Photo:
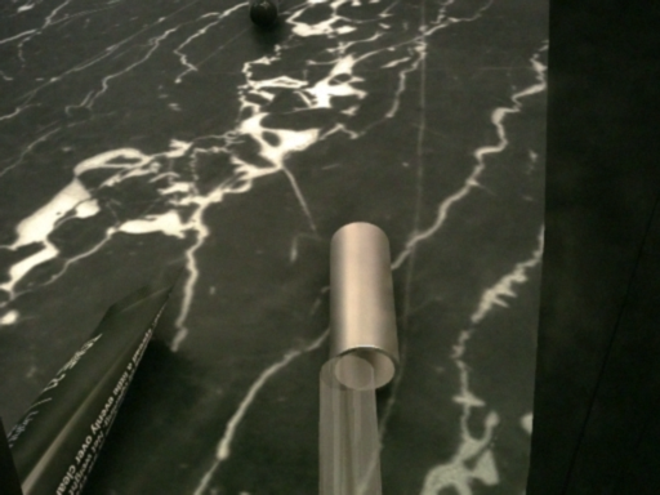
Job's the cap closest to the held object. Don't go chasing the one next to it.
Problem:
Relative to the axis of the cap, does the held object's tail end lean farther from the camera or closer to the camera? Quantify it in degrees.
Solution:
Farther, 1°
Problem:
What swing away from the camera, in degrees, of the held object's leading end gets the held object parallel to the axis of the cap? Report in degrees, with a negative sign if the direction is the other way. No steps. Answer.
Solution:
1
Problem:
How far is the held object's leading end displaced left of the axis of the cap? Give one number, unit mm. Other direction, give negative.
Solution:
3.5
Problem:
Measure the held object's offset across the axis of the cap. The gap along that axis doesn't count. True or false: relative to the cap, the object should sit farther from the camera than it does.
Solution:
True
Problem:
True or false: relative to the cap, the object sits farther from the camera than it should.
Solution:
False
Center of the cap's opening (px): (364, 370)
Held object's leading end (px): (347, 373)
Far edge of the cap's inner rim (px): (364, 390)
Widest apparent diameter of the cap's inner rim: 60 px
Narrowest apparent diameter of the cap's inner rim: 39 px
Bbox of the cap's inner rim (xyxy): [335, 350, 394, 389]
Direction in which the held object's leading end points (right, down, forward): [0.00, -0.66, 0.76]
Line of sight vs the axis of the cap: 49°
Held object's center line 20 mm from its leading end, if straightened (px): (348, 462)
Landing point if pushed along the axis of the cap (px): (346, 362)
